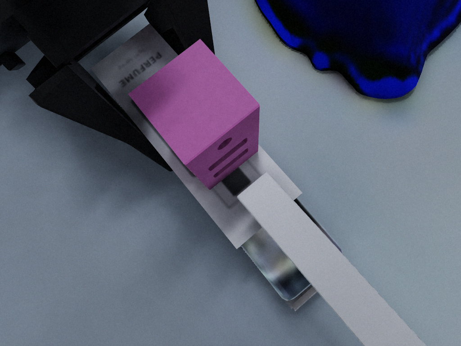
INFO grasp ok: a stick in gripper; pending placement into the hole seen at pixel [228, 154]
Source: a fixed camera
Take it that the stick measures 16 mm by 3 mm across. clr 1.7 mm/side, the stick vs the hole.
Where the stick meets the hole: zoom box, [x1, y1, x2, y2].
[160, 100, 370, 310]
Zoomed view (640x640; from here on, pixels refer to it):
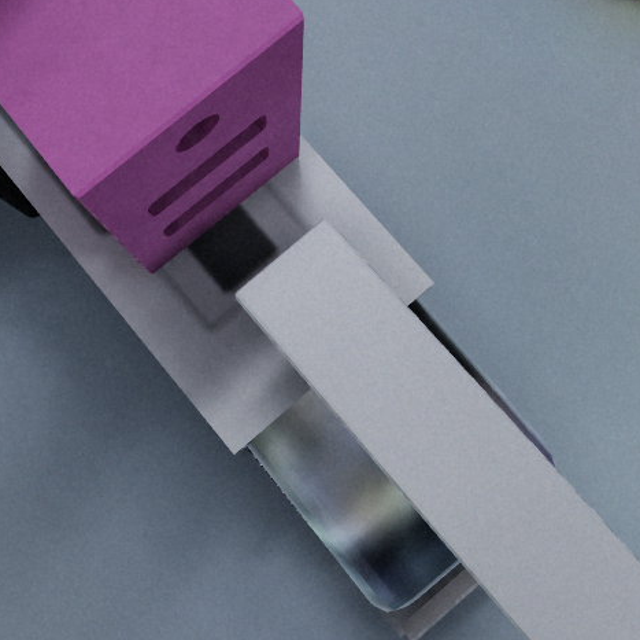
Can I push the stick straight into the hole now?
Not yet. Tilt the stick's tail end 4° to the far side, pivoting on its leading end. Shift the stick 5.6 mm to the near side. Then slide it straight in.
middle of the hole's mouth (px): (208, 166)
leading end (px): (279, 257)
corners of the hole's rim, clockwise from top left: (146, 208), (265, 112), (267, 127), (153, 218)
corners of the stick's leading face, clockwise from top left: (232, 293), (325, 215), (325, 221), (234, 298)
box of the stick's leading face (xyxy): [232, 215, 325, 298]
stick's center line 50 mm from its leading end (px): (555, 568)
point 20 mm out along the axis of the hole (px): (308, 285)
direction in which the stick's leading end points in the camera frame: [-0.63, -0.73, 0.26]
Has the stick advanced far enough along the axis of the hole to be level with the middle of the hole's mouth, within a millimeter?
no
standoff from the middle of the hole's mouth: 14.2 mm
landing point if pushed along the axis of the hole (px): (212, 176)
